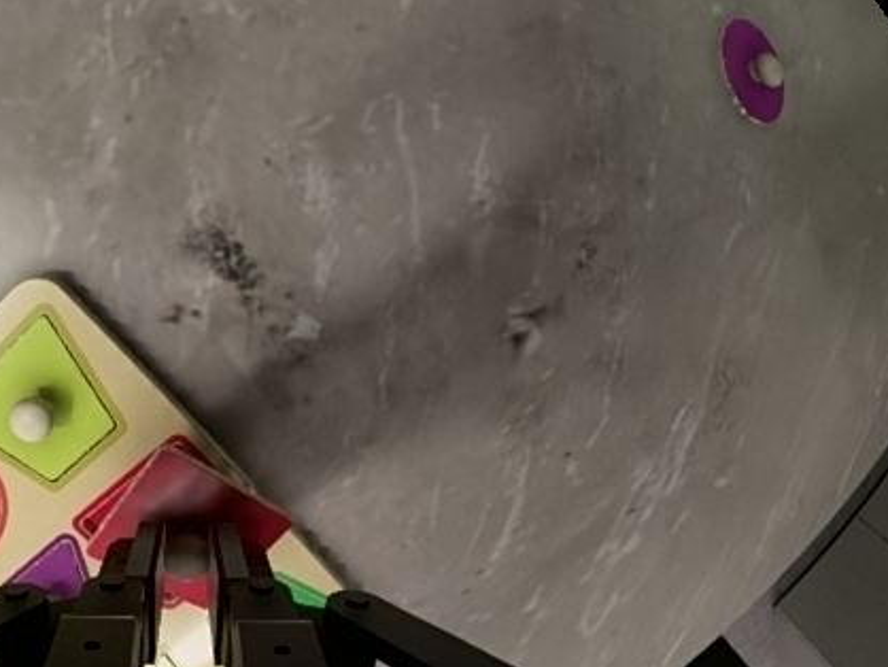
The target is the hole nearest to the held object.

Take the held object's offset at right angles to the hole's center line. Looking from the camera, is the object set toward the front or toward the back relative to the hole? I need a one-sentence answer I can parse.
It is set toward the front.
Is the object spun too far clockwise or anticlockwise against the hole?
anticlockwise
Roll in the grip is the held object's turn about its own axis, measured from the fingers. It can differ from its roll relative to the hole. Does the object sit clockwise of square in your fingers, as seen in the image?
Yes
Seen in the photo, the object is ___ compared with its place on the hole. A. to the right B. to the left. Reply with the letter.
A
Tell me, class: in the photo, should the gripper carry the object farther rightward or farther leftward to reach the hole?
It should carry it farther leftward.
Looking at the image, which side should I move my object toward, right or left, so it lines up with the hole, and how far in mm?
Left, 4 mm
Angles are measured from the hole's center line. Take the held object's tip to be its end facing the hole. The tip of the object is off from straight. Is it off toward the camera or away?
toward
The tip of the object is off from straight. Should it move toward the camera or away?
away
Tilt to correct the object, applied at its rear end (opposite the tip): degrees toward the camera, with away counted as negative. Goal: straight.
9°
